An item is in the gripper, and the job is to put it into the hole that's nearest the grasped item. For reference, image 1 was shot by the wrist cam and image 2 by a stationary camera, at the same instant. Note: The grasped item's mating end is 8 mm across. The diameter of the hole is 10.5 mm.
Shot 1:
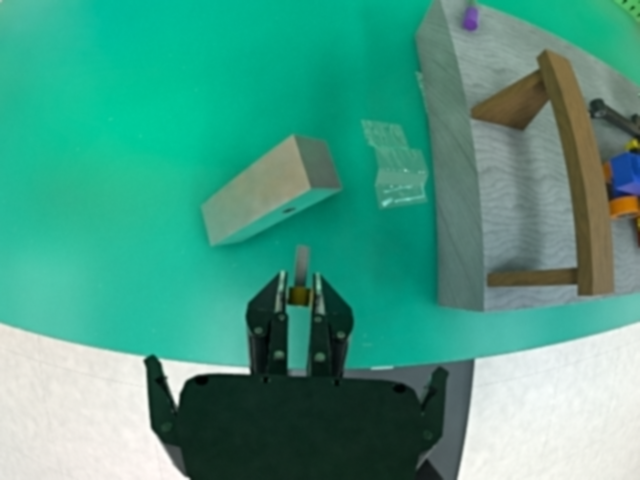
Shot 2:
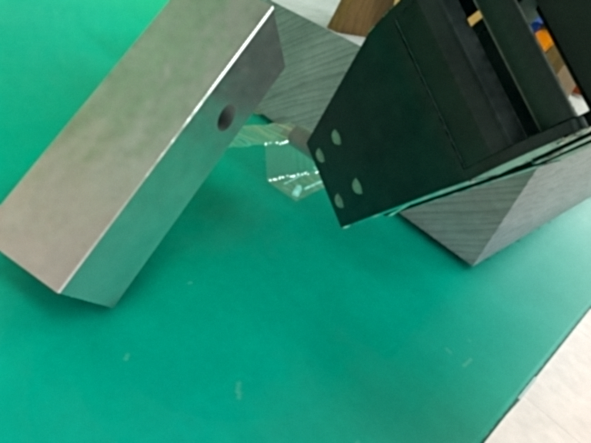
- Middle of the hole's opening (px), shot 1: (288, 210)
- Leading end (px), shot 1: (303, 246)
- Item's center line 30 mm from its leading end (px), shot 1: (299, 292)
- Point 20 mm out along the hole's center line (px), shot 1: (297, 238)
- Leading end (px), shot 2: (296, 135)
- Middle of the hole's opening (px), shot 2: (226, 117)
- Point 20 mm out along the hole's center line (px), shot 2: (272, 141)
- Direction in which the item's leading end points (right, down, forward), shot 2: [-0.62, -0.52, 0.59]
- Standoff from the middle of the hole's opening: 2.68 cm
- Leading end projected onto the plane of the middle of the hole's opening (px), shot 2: (233, 103)
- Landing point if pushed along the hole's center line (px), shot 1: (291, 207)
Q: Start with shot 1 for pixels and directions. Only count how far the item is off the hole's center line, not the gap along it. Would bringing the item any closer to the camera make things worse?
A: Yes
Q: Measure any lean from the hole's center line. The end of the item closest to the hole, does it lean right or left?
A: It leans right.
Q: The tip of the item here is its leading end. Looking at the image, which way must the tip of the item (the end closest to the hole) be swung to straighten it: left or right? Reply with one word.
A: left
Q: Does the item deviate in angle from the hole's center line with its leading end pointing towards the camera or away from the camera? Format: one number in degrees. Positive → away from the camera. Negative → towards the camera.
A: +6
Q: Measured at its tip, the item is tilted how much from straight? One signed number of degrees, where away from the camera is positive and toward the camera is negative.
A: +6°
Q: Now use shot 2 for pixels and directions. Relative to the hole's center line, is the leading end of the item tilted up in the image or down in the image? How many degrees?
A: Up, 5 degrees
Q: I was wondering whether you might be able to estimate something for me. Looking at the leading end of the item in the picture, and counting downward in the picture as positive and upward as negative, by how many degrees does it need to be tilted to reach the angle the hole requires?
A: +5°
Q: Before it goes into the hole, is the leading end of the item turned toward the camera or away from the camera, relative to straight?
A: away
